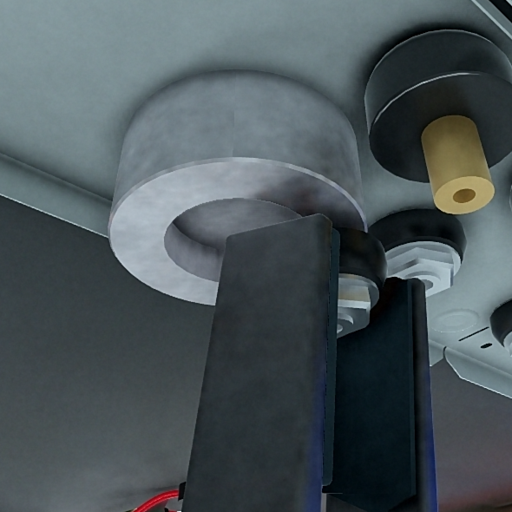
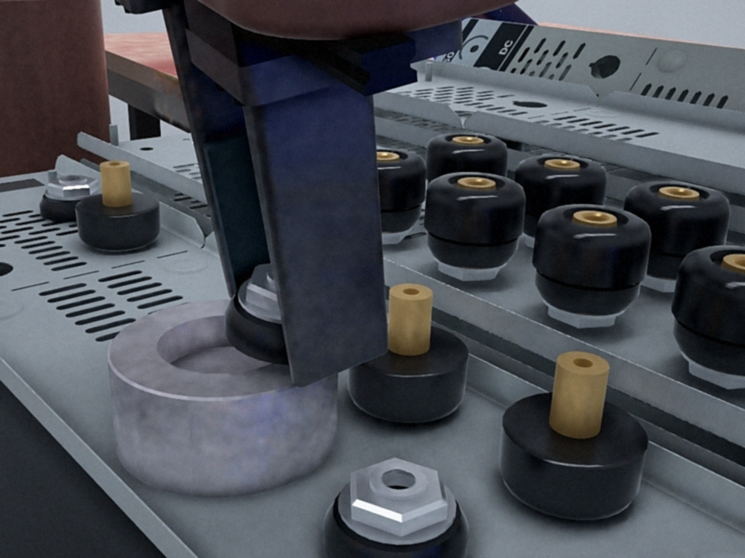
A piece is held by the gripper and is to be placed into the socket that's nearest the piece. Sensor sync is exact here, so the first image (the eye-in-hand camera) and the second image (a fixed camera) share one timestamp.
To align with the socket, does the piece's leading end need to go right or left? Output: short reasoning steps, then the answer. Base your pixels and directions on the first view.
Leading end at x=315, y=263, socket at x=241, y=244
Gap along the axis ≈ 4.9 mm
Pushed straight in, it lands at x=314, y=244
Its miss has a component of 73.1 px right
Scale that way ≈ 4.68 px/mm
Offset = 73.1 / 4.68 = 15.6 mm
Final answer: Left
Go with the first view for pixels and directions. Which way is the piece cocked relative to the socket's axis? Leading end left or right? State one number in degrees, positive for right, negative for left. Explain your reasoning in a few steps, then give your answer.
Leading end at x=315, y=263
10 mm back along its center line: x=321, y=307
If it were straight, that would be at x=317, y=305
The difference has a component of 4.2 px right
At about 4.93 px/mm, that's 4.2 / 4.93 = 0.9 mm
Its rear end leans asin(0.9 / 10) = 5° that way, so its leading end points left
Final answer: -5
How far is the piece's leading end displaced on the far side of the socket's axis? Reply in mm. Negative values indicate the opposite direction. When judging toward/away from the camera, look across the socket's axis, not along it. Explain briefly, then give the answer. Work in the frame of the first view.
The first view: leading end at x=315, y=263, socket at x=241, y=244
The second view: leading end at x=288, y=330, socket at x=225, y=342
Let g be the gap along the axis, d the offset away from the first view's camera, and s the offset to the right in the first view
s ≈ 15.6 mm
In the first view it looks 3.8 mm out along the axis: 0.82 g + 0.57 d - 0.04 s = 3.8
In the second view it looks 2.2 mm out along the axis: 0.9 g - 0.41 d - 0.13 s = 2.2
Solving: g = 5.0 mm, d = 0.6 mm
Final answer: 0.6
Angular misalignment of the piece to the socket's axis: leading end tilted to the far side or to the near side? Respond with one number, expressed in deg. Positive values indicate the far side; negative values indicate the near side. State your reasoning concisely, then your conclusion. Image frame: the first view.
If it were straight, the piece would be seen about 57° from end-on
It's seen about 63° from end-on
Its rear end leans 63 - 57 = 6° to the far side, so its leading end points to the near side
Final answer: -6
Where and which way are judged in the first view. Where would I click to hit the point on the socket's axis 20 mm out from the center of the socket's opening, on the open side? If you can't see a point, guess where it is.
x=238, y=329
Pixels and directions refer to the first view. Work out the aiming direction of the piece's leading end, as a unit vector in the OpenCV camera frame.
[-0.15, -0.82, 0.55]
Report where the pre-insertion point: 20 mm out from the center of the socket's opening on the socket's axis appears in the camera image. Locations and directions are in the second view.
x=222, y=264
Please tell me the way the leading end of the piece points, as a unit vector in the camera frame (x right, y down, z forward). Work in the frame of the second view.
[-0.10, 0.88, 0.46]
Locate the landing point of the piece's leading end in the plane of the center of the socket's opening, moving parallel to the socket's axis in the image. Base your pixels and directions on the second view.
x=288, y=348
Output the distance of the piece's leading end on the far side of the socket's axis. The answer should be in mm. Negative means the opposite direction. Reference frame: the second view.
-4.6
